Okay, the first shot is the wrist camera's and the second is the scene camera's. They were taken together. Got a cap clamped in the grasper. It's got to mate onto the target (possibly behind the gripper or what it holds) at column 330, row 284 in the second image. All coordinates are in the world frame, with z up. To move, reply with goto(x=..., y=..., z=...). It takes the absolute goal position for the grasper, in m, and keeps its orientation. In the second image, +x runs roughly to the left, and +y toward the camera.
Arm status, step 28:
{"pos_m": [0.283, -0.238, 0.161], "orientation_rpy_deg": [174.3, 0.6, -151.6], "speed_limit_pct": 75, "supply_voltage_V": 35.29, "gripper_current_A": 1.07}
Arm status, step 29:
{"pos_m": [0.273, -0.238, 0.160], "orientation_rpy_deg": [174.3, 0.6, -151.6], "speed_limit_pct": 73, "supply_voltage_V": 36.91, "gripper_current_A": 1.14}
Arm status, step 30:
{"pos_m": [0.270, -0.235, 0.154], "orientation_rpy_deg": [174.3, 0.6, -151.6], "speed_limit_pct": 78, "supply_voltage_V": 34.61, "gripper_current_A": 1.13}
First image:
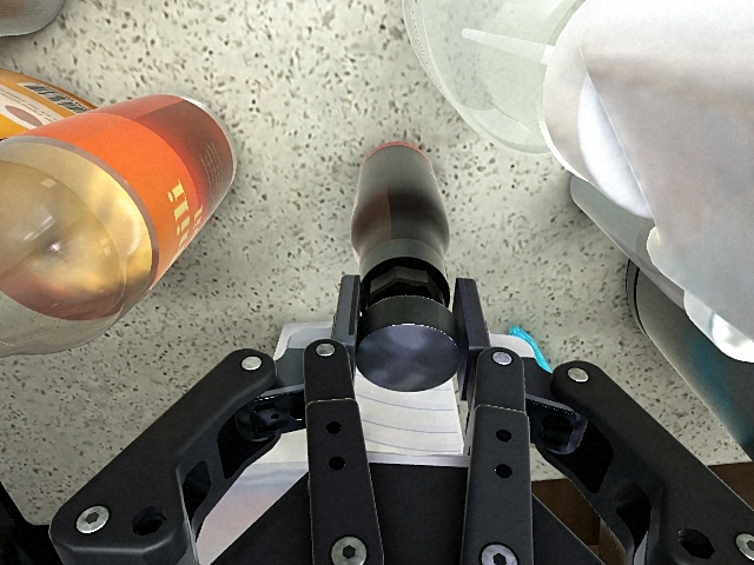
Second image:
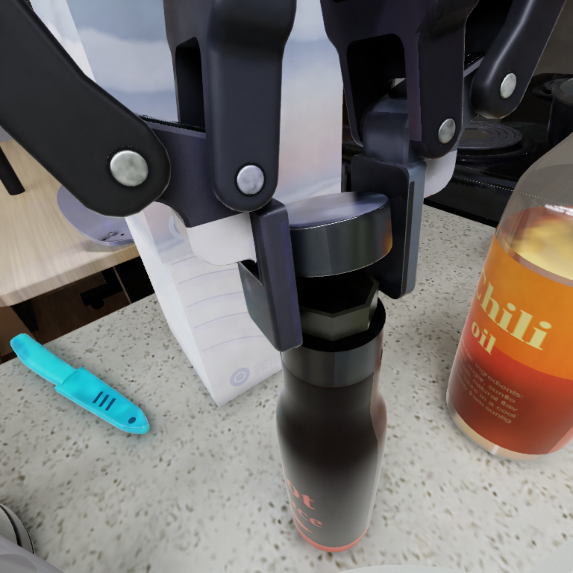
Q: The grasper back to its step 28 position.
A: goto(x=0.283, y=-0.238, z=0.161)
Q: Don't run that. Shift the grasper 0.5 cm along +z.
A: goto(x=0.270, y=-0.235, z=0.159)
